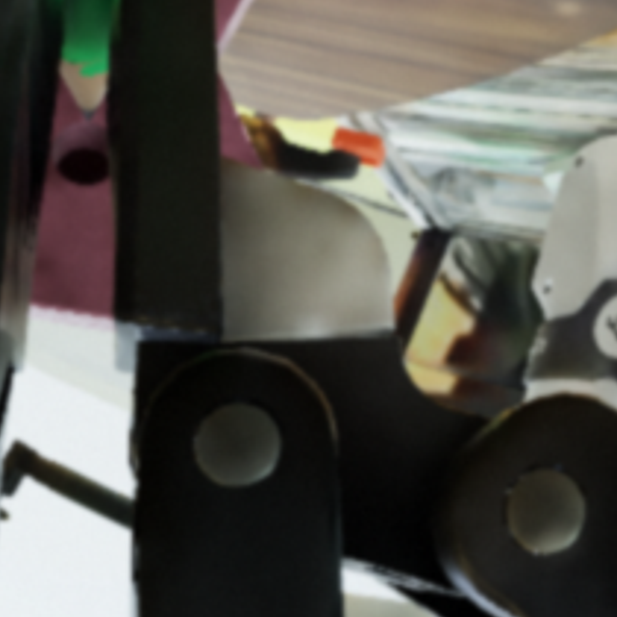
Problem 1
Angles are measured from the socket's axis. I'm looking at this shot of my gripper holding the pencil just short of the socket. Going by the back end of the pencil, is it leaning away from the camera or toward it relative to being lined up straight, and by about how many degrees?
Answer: Away from the camera, 4.6°

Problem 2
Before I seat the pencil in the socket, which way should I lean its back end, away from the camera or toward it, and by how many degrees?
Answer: Toward the camera, by 4.6 degrees.

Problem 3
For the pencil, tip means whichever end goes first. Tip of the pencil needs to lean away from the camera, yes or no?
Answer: Yes

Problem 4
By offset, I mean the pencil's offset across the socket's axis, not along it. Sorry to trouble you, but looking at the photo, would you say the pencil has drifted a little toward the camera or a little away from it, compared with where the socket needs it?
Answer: away

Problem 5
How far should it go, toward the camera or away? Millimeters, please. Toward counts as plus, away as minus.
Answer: +2 mm
